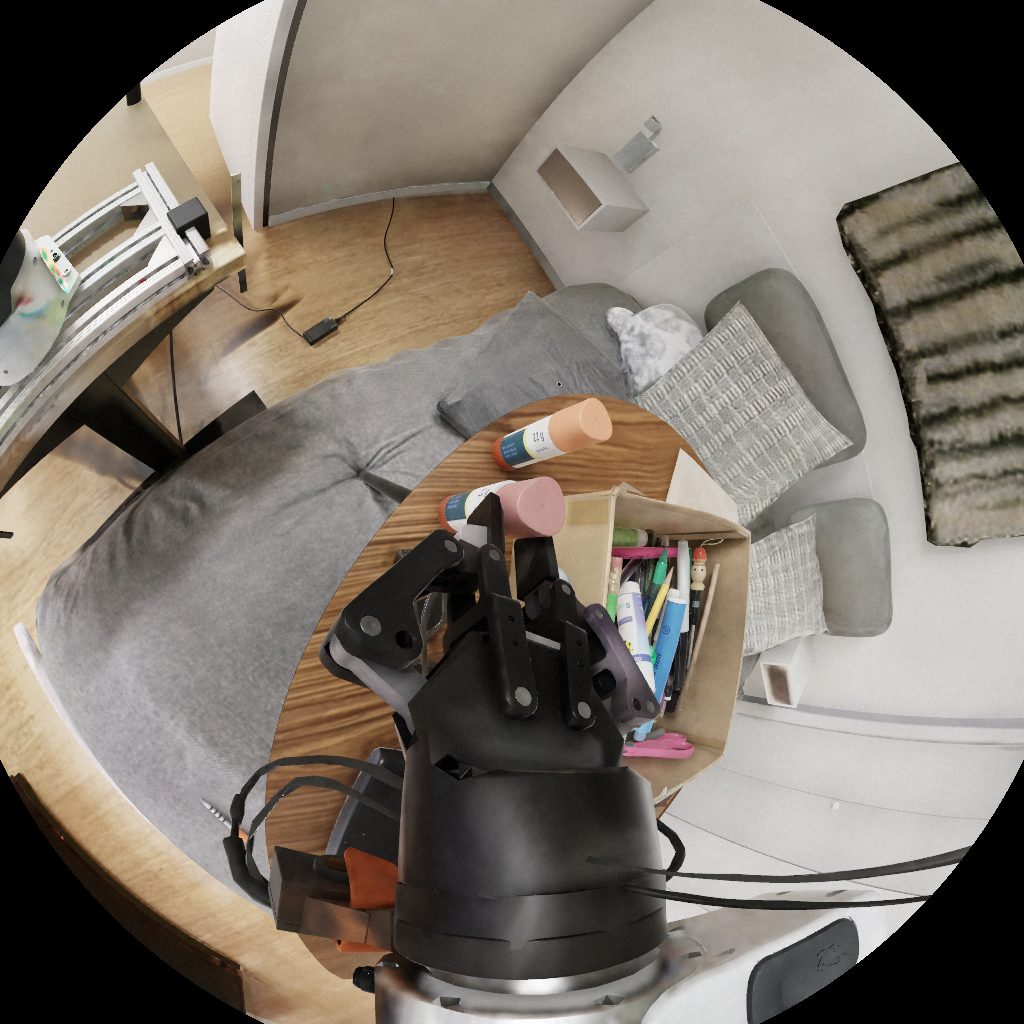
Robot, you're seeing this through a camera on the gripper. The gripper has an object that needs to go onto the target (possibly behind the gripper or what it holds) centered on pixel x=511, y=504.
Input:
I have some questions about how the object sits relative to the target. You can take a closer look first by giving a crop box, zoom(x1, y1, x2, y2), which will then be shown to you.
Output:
zoom(420, 450, 580, 610)
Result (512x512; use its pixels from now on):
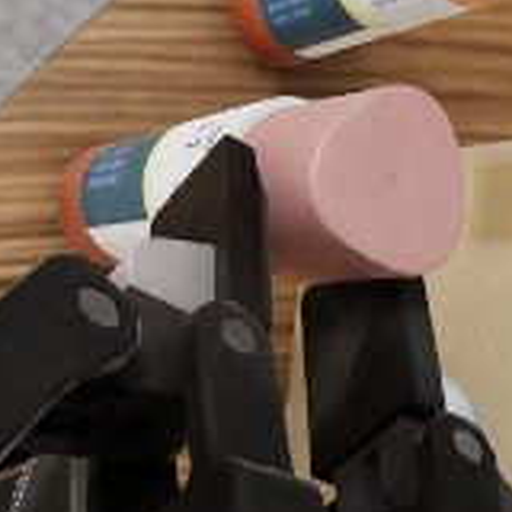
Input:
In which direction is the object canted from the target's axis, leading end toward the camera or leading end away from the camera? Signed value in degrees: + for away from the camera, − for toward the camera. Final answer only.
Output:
0
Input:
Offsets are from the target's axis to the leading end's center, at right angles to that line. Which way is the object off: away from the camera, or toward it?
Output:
toward
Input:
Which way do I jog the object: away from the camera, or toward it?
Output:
away
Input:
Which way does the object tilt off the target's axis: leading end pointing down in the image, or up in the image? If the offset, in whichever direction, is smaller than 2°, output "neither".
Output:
neither
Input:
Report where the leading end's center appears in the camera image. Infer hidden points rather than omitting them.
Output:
(304, 194)
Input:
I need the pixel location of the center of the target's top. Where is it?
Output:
(293, 174)
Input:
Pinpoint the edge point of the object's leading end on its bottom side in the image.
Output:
(318, 282)
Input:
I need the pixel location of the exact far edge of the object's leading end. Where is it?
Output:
(376, 183)
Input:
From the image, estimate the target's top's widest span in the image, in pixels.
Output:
156 px
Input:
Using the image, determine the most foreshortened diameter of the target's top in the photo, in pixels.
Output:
131 px
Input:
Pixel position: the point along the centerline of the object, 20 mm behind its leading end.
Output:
(379, 183)
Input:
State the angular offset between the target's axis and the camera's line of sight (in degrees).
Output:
32°
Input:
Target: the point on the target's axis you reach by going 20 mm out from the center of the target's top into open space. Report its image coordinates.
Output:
(360, 163)
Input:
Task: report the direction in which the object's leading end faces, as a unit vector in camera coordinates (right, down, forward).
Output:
[-0.52, 0.08, 0.85]
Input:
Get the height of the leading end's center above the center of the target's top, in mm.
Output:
19 mm
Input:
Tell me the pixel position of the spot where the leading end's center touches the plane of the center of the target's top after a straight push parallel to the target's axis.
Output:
(244, 203)
